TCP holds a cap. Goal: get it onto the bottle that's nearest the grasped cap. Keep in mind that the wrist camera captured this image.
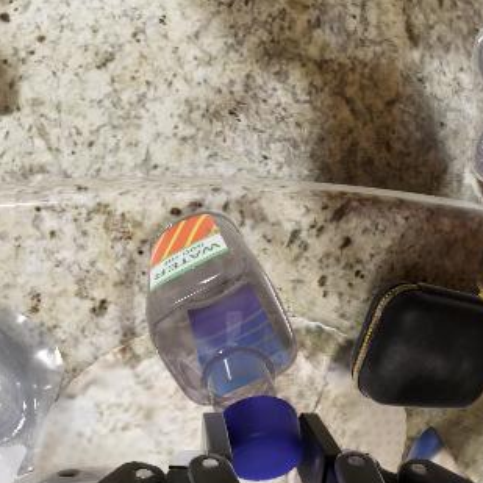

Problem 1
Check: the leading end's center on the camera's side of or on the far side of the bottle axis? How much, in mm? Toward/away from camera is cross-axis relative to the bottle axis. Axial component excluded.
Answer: Far side, 6 mm
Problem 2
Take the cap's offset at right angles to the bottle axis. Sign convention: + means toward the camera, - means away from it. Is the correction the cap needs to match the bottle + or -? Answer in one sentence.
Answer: The correction is +.
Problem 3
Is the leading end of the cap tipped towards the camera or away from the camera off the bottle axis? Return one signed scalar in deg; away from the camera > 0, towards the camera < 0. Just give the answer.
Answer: -6
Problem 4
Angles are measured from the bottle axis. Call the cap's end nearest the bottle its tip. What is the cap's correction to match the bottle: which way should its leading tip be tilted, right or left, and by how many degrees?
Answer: Left, 8 degrees
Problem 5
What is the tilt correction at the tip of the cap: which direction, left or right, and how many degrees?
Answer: Left, 8°
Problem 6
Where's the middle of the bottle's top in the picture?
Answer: [245, 401]
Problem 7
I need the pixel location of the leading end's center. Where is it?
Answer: [257, 423]
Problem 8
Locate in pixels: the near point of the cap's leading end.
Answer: [248, 396]
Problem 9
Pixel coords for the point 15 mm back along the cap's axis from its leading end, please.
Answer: [261, 454]
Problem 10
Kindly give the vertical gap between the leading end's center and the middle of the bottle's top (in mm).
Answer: 8 mm
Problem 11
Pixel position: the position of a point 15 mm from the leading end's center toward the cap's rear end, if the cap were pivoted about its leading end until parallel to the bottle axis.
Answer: [266, 450]
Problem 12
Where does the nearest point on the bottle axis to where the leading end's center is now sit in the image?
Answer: [249, 414]
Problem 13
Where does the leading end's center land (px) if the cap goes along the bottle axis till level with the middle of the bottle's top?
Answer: [253, 410]
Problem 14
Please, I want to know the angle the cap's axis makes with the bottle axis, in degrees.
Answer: 10 deg
